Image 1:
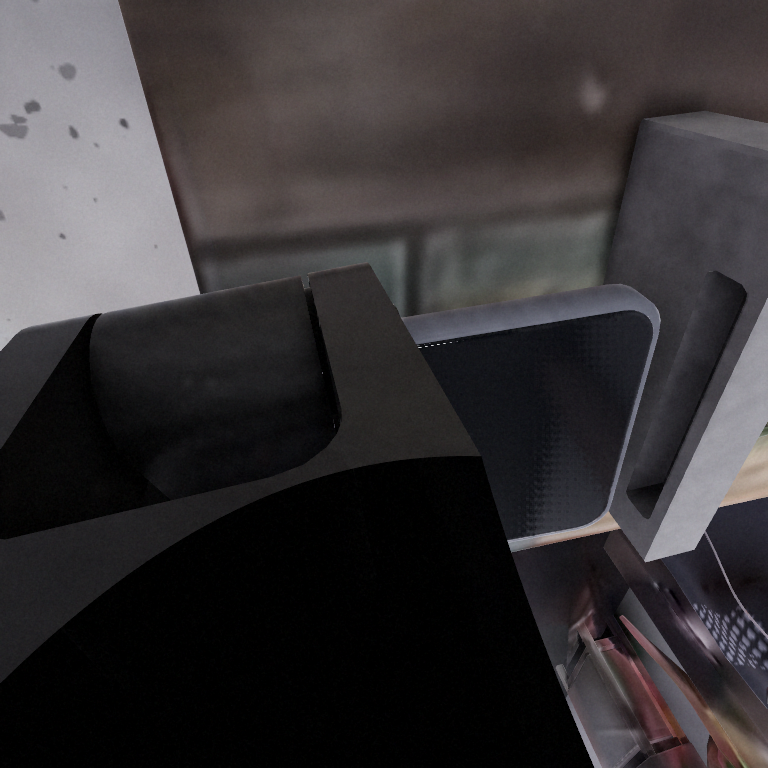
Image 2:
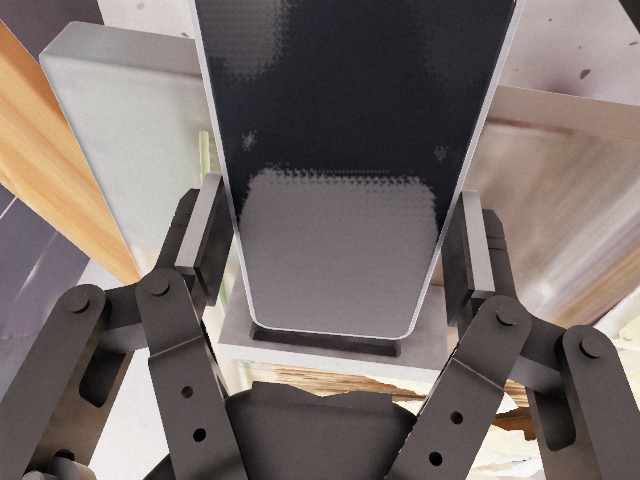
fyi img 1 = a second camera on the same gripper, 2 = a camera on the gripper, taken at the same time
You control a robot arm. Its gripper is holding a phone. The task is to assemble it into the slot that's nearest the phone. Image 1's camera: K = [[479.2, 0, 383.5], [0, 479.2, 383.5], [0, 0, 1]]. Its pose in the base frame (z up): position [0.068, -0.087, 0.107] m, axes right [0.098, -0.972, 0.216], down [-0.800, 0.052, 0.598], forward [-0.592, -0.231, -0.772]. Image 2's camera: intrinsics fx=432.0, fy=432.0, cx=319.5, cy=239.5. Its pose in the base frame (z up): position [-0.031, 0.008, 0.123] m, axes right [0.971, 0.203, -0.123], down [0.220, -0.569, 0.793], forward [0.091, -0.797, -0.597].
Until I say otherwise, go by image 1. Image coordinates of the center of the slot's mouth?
[673, 414]
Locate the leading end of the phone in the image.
[625, 420]
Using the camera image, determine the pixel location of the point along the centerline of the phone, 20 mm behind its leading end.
[543, 434]
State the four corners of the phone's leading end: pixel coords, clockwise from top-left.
[645, 294], [670, 313], [611, 516], [595, 492]
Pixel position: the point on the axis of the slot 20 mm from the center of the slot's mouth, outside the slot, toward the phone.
[597, 431]
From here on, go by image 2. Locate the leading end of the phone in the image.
[330, 327]
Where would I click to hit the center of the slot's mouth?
[325, 338]
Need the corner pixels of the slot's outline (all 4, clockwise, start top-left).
[252, 319], [400, 337], [400, 358], [248, 339]
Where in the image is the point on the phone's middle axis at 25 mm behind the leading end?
[332, 295]
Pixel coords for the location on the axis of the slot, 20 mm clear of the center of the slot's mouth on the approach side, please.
[327, 319]
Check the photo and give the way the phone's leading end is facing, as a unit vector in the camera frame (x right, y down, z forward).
[-0.02, 0.66, 0.75]
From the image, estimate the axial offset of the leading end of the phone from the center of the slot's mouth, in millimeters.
13.4 mm
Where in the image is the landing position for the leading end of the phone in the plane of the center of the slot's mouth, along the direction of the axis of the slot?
[329, 339]
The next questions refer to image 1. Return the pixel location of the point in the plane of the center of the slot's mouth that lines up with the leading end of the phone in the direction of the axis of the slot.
[677, 409]
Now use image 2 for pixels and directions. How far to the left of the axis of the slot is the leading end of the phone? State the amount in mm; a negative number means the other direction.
-2.0
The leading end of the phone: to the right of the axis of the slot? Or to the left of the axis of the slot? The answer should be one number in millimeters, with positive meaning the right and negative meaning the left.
2.0
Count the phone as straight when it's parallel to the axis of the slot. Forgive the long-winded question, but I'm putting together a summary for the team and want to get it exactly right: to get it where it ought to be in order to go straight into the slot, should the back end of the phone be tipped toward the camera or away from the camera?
Toward
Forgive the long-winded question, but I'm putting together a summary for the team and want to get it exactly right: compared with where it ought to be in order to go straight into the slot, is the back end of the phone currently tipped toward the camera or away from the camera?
Away
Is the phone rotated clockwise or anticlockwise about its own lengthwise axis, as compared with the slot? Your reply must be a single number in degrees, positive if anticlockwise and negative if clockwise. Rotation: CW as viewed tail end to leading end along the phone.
1
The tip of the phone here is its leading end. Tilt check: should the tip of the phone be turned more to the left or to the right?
left
